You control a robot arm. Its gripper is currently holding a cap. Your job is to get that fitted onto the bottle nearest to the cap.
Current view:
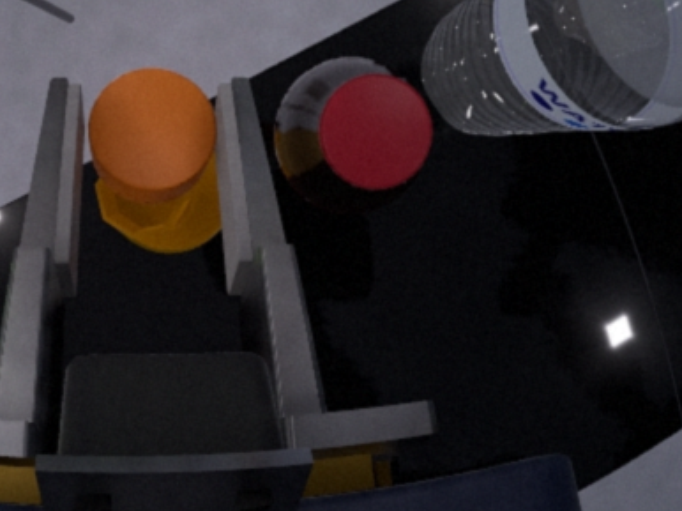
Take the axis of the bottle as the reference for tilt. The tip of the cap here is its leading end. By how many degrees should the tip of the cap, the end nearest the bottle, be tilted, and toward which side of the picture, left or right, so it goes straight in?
15.4° to the right

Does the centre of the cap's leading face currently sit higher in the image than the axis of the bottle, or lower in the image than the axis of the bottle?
Higher

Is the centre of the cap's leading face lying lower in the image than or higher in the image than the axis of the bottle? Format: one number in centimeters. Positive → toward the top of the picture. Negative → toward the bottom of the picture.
+1.4

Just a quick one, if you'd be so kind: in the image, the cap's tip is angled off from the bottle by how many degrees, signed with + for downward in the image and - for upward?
+15.2°

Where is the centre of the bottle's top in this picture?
(138, 193)

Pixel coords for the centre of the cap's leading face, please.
(150, 145)
